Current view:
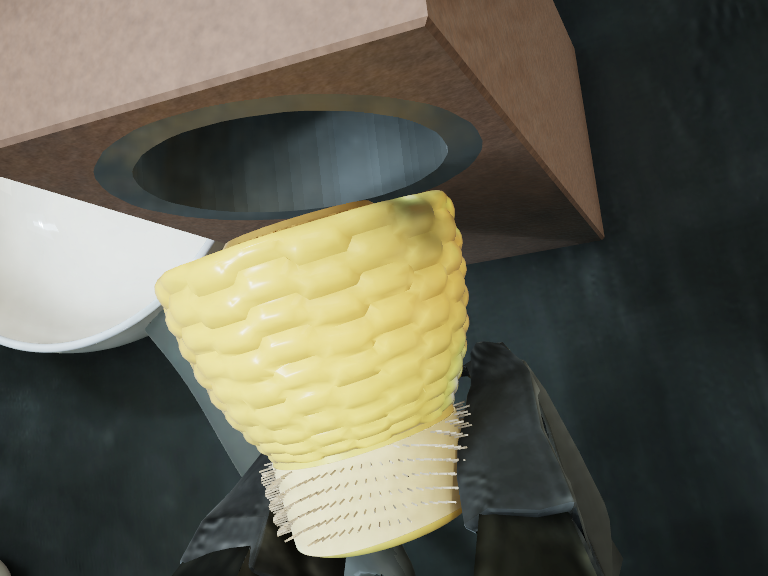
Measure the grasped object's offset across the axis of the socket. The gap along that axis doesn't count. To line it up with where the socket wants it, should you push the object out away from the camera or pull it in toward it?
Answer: Push out
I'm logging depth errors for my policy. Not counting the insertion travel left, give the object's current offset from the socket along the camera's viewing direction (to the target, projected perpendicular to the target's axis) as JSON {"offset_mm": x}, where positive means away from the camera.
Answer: {"offset_mm": -2.5}
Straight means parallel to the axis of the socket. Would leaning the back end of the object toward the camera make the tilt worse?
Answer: No
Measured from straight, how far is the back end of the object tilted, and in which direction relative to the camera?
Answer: 10°, away from the camera
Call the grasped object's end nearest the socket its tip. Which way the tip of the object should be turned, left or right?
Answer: It should be turned to the right.
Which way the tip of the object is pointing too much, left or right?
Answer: It points too much to the left.
